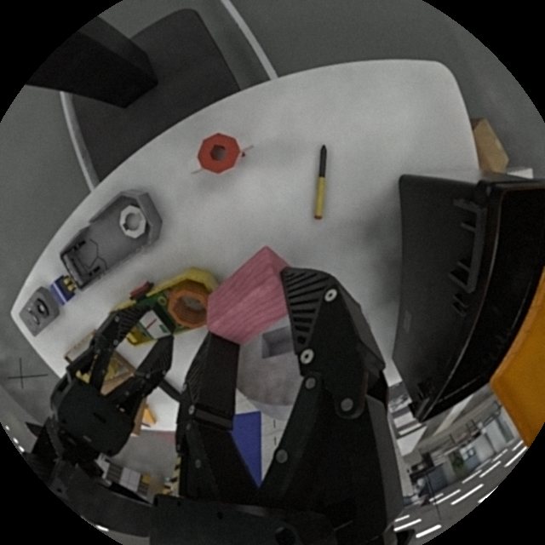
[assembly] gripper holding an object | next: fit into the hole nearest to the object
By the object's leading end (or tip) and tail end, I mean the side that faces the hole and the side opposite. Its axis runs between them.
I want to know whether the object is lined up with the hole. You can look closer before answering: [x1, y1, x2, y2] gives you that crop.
[180, 230, 410, 460]
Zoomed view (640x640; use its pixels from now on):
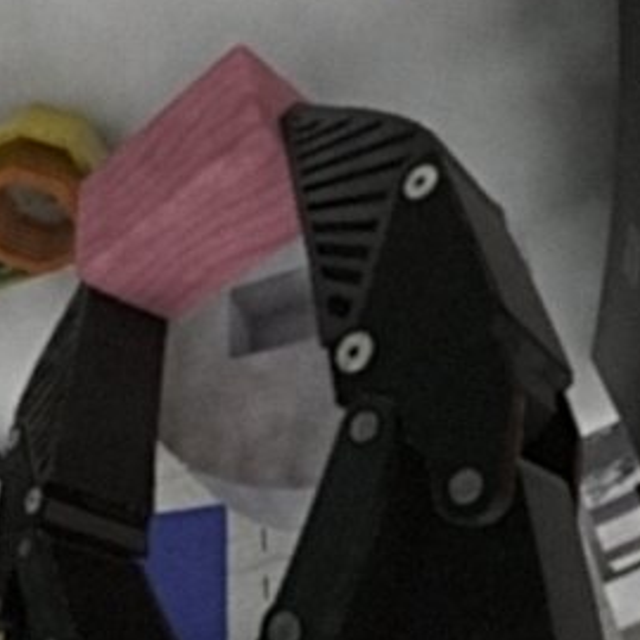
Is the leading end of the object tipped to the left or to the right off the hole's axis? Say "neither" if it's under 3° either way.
Right
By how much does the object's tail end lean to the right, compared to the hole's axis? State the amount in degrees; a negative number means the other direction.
-24
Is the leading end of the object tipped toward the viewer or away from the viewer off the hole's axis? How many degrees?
Away, 11°
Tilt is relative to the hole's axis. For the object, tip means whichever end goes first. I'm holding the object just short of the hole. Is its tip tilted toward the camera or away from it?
Away from the camera.
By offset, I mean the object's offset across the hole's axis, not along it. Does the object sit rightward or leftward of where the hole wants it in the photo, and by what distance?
Leftward, 8.9 mm
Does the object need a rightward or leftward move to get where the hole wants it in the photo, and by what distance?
Rightward, 8.9 mm
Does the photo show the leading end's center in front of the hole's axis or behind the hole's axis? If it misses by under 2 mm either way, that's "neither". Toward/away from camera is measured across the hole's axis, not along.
In front
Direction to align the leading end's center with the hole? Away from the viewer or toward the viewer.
Away
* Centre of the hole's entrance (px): (317, 295)
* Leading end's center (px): (247, 219)
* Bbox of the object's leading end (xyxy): [164, 110, 359, 324]
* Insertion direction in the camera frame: [0.37, 0.83, 0.43]
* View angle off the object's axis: 51°
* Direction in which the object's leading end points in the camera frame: [0.66, 0.51, 0.56]
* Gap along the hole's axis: 50.4 mm
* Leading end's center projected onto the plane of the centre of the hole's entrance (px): (306, 335)
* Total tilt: 26°
